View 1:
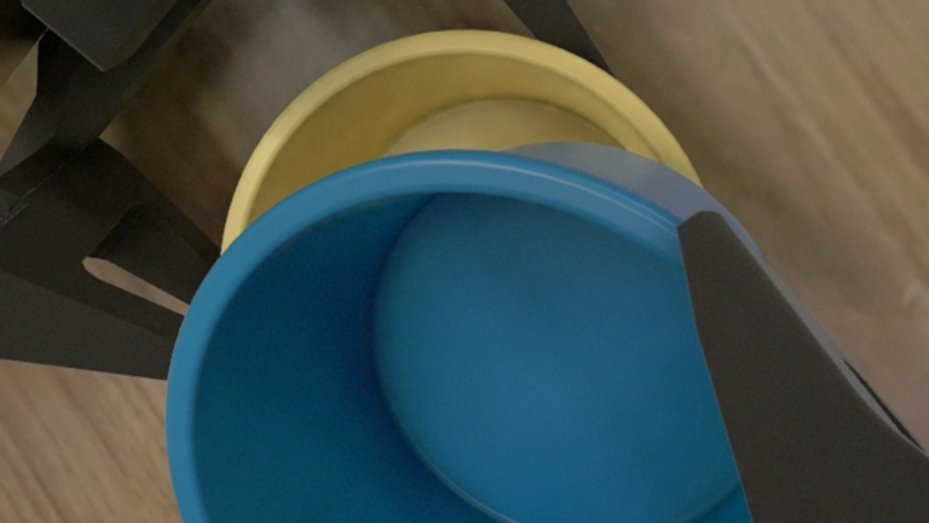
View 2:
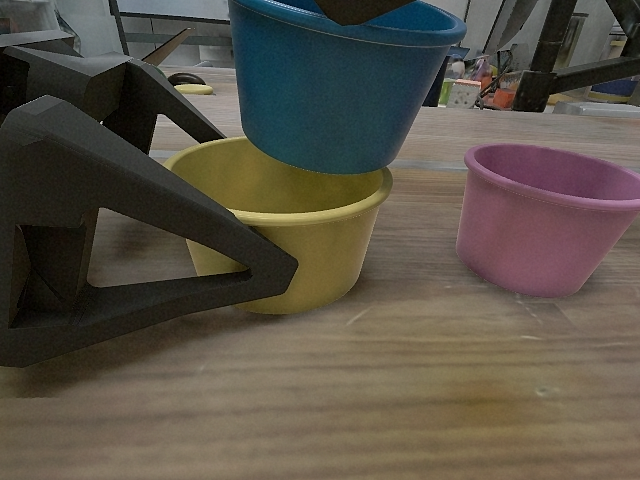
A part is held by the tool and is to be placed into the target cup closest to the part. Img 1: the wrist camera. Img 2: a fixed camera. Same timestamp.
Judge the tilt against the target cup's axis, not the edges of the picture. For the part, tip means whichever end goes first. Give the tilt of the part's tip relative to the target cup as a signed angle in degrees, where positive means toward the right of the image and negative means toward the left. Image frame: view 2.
-6°
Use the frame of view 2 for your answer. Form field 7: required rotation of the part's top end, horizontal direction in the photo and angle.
Left, 6°
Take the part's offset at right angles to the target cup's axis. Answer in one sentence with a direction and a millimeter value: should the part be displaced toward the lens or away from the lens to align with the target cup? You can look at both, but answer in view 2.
It should be displaced 14.0 mm toward the lens.
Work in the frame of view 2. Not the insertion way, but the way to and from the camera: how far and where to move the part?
14.0 mm closer to the camera
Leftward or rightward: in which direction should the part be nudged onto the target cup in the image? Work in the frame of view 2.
Leftward
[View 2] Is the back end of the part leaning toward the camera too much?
Yes
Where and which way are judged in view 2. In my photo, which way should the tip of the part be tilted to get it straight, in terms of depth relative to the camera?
Toward the camera
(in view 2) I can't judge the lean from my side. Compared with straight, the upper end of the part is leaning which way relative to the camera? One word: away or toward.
toward
